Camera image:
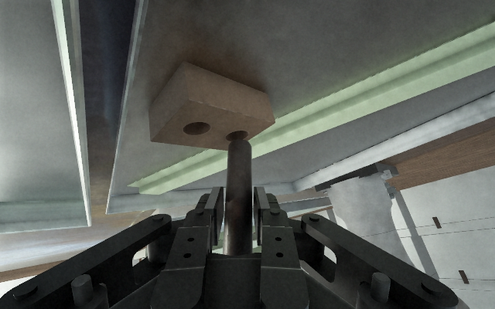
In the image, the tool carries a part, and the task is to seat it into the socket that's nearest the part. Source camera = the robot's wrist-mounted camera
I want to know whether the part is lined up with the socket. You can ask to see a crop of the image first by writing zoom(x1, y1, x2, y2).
zoom(180, 80, 330, 230)
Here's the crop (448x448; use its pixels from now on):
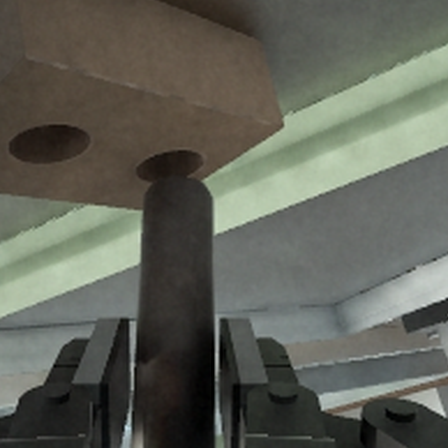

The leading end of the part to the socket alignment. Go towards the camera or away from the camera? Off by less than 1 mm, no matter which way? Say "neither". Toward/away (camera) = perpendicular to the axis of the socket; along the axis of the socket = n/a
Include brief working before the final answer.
Leading end at x=178, y=189, socket at x=169, y=166
Gap along the axis ≈ 10.7 mm
Pushed straight in, it lands at x=170, y=152
Its miss has a component of 14.3 px towards the camera
Scale that way ≈ 1.61 px/mm
Offset = 14.3 / 1.61 = 8.9 mm
Answer: away

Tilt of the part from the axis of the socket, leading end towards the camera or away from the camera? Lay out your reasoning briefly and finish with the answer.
If it were straight, the part would be seen about 68° from end-on
It's seen about 64° from end-on
Its tail end leans 68 - 64 = 4° towards the camera, so its leading end points away from the camera
Answer: away
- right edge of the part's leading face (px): x=211, y=188
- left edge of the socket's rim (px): x=135, y=174
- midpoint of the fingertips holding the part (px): x=174, y=369
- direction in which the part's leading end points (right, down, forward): [0.01, -0.92, 0.40]
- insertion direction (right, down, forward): [-0.20, -0.92, 0.33]
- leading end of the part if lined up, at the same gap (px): x=177, y=202
